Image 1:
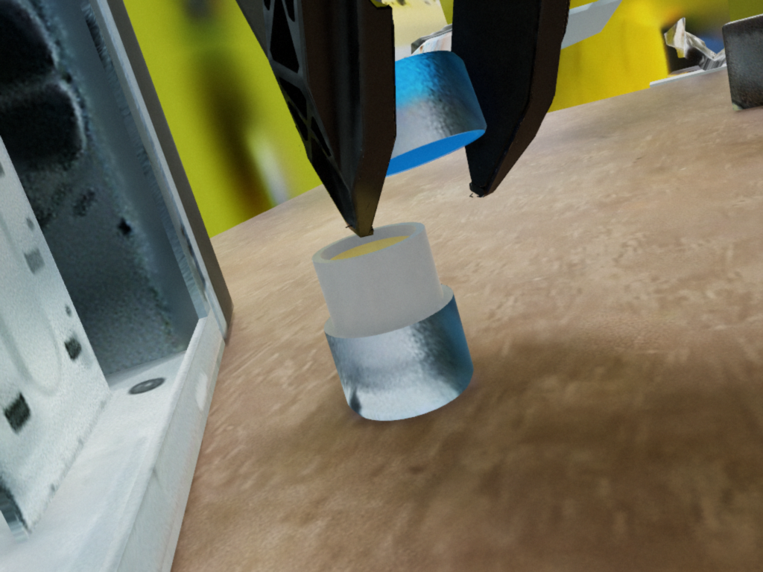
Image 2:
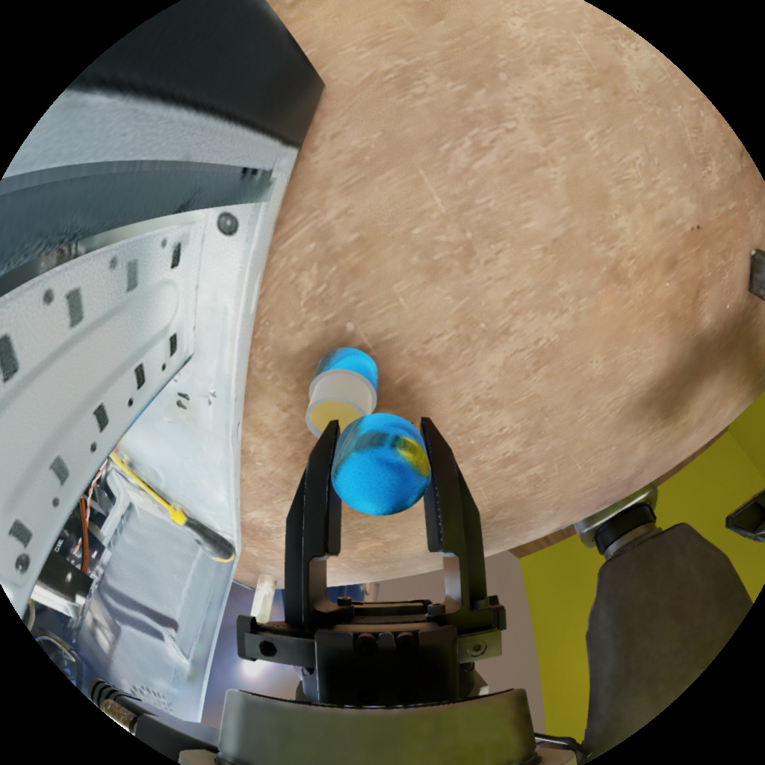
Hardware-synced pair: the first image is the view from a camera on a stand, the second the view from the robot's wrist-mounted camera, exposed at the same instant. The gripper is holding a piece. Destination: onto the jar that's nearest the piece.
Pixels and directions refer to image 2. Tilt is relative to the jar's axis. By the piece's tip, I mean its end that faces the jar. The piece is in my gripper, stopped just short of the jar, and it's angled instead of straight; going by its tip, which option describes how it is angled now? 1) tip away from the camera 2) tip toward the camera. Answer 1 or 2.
1
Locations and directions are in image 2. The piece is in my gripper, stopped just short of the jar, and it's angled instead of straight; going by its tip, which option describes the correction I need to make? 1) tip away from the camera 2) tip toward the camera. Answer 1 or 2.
2
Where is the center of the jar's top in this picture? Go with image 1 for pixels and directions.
(367, 241)
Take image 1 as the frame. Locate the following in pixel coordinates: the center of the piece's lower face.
(420, 156)
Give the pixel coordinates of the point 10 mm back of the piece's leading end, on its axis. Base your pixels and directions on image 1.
(405, 116)
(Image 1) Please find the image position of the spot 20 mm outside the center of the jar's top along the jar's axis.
(342, 157)
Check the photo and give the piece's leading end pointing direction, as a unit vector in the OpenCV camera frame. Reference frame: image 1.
[0.34, 0.94, 0.02]
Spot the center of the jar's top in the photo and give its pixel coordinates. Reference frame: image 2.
(336, 422)
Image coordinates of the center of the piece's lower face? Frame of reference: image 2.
(380, 451)
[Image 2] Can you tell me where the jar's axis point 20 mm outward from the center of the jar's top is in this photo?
(329, 459)
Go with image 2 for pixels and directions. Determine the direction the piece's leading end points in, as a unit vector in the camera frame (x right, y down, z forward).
[-0.02, -0.33, 0.94]
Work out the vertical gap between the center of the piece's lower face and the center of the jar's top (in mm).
14.3
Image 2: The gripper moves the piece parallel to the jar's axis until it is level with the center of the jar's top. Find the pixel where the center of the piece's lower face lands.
(381, 426)
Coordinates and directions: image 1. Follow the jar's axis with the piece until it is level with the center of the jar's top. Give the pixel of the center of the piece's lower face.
(436, 215)
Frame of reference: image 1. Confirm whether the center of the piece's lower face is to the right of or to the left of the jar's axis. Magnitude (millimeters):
17.0 mm right
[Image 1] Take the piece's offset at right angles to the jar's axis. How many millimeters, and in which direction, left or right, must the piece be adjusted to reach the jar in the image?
17.0 mm, left
